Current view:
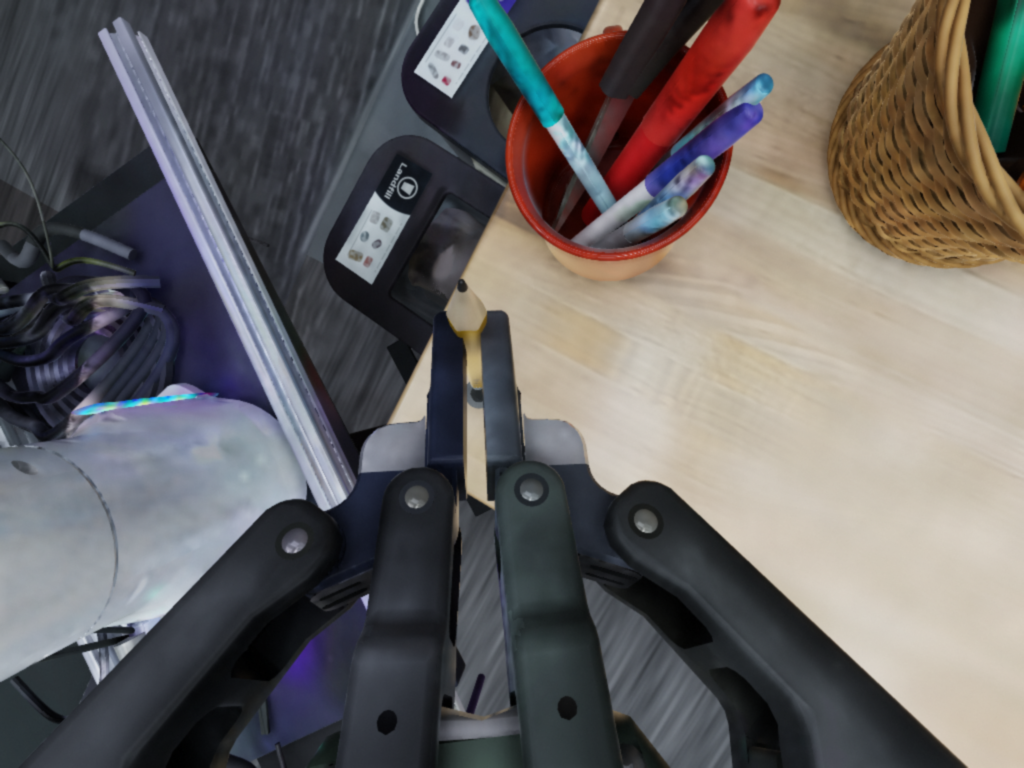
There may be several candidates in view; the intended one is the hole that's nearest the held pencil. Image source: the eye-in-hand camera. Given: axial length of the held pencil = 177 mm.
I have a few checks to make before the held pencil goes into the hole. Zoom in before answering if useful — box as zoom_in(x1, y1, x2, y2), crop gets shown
zoom_in(420, 320, 520, 420)
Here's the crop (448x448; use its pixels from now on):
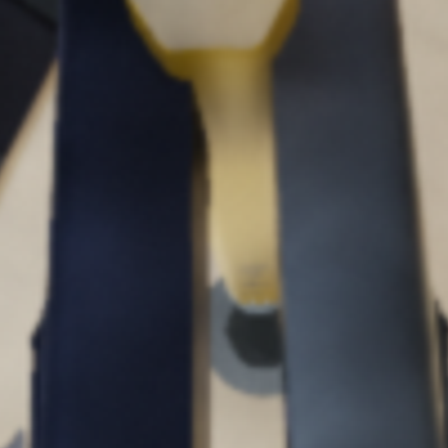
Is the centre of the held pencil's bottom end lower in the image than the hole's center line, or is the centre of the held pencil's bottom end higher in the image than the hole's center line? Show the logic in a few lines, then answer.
Leading end at (259, 281), hole at (263, 329)
Gap along the axis ≈ 6.3 mm
Pushed straight in, it lands at (272, 279)
Its miss has a component of 50.3 px up in the image
Scale that way ≈ 8.34 px/mm
Offset = 50.3 / 8.34 = 6.0 mm
Answer: Higher
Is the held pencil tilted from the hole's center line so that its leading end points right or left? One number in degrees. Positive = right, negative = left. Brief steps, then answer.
Leading end at (259, 281)
50 mm back along its center line: (251, 234)
If it were straight, that would be at (128, 306)
The difference has a component of 118.4 px right
At about 10.34 px/mm, that's 118.4 / 10.34 = 11.5 mm
Its tail end leans asin(11.5 / 50) = 13° that way, so its leading end points left
Answer: -13
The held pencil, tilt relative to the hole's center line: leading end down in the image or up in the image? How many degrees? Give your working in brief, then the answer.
Leading end at (259, 281)
50 mm back along its center line: (251, 234)
If it were straight, that would be at (128, 306)
The difference has a component of 71.6 px up in the image
At about 10.69 px/mm, that's 71.6 / 10.69 = 6.7 mm
Its tail end leans asin(6.7 / 50) = 8° that way, so its leading end points down in the image
Answer: Down, 8°
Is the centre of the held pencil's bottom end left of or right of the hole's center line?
Right
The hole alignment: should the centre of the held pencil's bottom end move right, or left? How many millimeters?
Left, 1.1 mm
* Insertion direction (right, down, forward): [0.18, -0.05, 0.98]
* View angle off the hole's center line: 15°
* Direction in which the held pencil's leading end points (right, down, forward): [-0.06, 0.09, 0.99]
